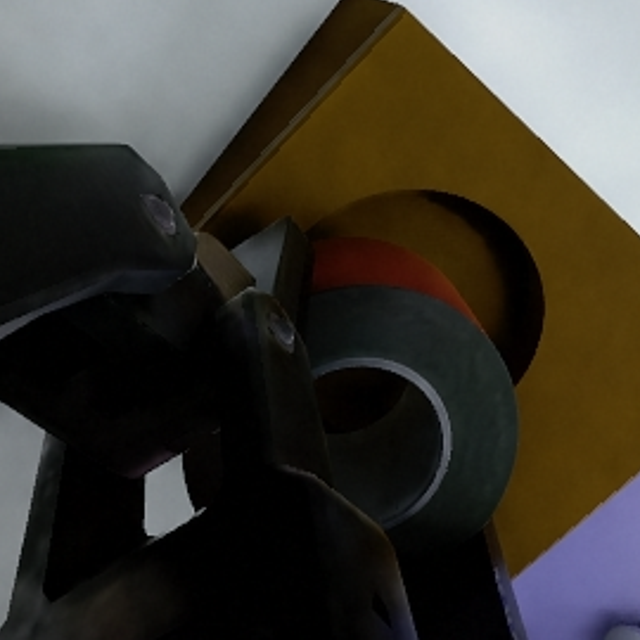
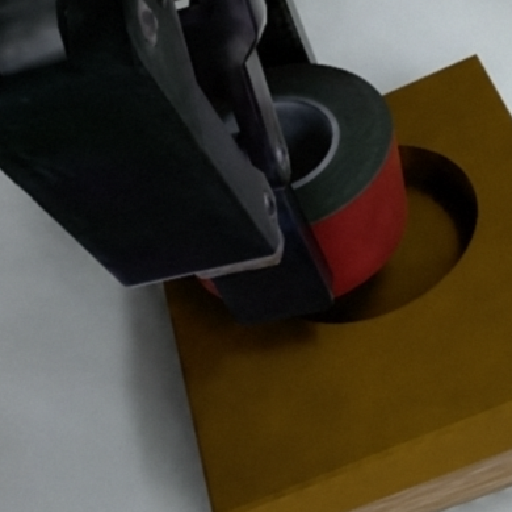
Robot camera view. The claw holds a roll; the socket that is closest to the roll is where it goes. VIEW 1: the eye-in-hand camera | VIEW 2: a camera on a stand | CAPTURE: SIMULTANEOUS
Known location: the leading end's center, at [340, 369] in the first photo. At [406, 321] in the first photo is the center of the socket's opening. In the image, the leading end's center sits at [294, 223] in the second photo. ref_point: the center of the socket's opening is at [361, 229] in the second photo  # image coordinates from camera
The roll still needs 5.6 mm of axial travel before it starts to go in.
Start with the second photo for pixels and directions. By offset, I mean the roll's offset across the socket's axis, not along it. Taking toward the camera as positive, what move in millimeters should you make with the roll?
5.3 mm

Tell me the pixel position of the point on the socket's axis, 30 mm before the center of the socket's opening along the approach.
[321, 136]

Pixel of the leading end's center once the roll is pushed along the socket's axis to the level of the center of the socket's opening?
[302, 239]

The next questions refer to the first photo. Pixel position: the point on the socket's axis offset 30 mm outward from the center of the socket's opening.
[422, 415]

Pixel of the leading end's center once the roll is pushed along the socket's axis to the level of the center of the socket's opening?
[340, 353]

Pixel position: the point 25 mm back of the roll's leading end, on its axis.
[357, 446]

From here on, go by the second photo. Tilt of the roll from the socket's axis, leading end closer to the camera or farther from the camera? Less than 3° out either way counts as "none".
none

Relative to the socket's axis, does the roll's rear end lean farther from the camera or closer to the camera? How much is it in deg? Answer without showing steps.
closer, 2°

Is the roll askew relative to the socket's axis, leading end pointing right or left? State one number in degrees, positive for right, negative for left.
-7
